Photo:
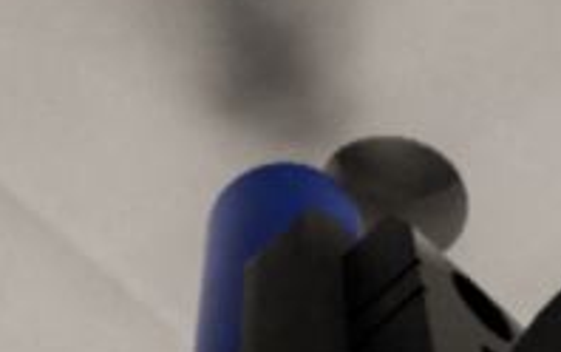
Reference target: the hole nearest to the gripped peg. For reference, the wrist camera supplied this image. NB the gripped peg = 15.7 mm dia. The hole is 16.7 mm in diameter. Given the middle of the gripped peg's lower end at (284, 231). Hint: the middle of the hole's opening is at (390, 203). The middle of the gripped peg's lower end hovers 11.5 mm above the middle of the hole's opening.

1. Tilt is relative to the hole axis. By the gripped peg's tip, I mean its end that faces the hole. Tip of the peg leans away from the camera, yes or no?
Yes
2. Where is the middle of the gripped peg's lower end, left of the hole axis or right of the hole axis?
Left
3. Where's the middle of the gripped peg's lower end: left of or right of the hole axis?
Left
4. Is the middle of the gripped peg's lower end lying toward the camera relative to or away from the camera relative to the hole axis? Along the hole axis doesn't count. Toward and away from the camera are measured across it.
Toward
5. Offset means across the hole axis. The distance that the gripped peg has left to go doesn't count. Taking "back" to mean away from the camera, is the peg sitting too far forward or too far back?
too far forward
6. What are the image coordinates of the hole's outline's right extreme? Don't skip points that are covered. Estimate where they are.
(466, 220)
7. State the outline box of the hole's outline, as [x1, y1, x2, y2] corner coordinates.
[314, 136, 466, 266]
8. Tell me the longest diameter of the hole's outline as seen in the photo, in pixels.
154
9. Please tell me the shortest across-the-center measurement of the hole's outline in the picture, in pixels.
129
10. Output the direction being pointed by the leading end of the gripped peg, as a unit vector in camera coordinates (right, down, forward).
[-0.09, -0.34, 0.94]
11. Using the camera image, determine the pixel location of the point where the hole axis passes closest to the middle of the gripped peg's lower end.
(379, 264)
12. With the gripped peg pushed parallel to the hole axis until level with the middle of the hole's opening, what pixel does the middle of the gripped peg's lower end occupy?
(301, 172)
